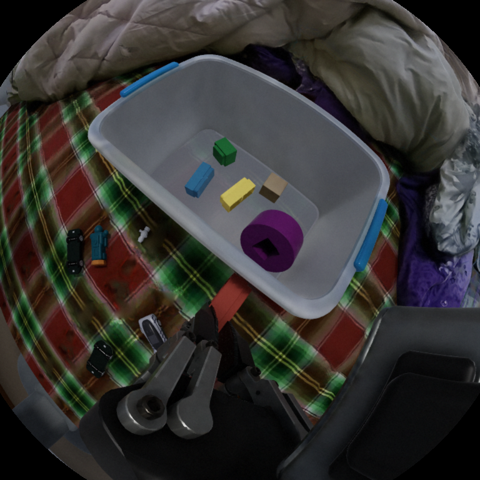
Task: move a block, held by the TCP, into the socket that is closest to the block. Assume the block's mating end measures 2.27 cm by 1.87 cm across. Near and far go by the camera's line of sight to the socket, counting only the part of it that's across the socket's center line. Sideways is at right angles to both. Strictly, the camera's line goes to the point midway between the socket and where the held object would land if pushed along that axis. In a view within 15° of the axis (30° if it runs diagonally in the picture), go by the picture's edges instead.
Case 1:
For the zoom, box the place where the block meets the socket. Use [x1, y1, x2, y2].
[180, 190, 330, 340]
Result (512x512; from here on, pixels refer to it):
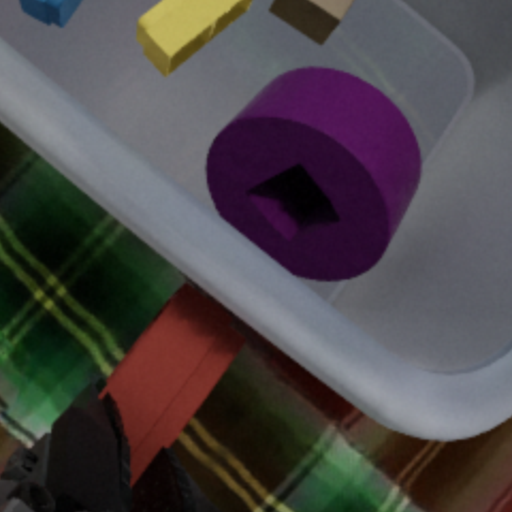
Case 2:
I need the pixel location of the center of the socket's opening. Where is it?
(292, 205)
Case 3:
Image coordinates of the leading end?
(209, 314)
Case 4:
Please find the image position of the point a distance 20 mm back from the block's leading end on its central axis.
(158, 382)
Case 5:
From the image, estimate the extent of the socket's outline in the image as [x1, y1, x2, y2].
[244, 162, 344, 242]
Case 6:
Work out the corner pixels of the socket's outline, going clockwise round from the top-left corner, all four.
(244, 191), (299, 162), (344, 219), (286, 242)
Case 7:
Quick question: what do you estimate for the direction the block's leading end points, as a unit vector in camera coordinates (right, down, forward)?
[0.58, -0.72, 0.38]
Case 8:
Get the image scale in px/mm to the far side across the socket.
2.4
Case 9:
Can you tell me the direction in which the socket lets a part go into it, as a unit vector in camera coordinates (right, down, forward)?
[0.52, -0.55, 0.65]
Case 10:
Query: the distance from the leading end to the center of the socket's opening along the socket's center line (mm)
51.3
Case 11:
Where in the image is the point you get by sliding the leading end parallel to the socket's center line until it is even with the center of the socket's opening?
(303, 189)
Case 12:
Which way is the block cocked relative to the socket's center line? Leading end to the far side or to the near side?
near side
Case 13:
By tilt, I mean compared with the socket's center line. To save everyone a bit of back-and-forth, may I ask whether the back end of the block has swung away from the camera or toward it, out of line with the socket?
Away
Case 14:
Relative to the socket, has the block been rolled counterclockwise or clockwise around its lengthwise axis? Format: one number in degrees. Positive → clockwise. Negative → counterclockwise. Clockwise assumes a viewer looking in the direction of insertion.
-15
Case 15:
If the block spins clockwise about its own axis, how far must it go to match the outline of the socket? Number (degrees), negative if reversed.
15
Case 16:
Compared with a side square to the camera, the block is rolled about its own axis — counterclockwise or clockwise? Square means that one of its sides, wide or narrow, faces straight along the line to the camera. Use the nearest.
clockwise
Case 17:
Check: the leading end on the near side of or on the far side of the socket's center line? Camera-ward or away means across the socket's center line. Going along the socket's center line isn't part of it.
near side
